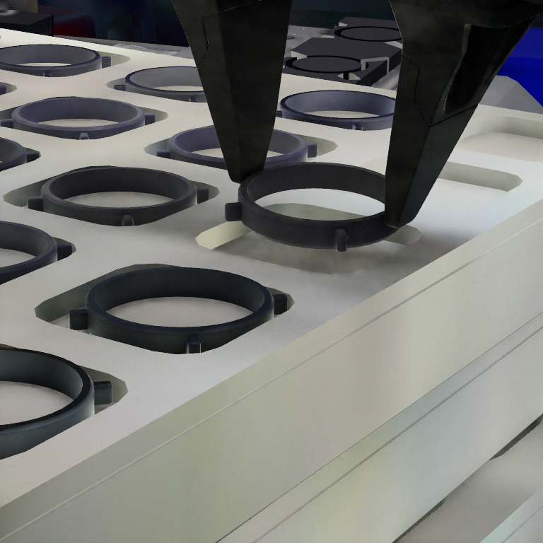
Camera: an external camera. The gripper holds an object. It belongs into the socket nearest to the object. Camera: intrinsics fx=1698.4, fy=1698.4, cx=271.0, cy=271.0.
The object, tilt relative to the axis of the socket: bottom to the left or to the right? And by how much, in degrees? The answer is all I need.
Left, 1°

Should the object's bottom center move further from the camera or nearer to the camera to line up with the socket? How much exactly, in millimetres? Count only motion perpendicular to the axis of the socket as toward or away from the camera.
Nearer, 1.8 mm

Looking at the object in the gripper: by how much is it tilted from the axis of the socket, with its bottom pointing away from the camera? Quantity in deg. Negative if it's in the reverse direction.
5

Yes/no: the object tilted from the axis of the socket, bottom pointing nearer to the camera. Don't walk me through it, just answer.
No
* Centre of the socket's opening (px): (310,236)
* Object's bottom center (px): (321,216)
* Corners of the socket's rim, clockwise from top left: (177,243), (280,198), (438,230), (344,281)
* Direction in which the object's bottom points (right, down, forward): [-0.03, 0.91, 0.41]
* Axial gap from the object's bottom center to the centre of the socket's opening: 5.5 mm
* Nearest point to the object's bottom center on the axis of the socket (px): (310,217)
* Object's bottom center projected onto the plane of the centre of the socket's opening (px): (320,235)
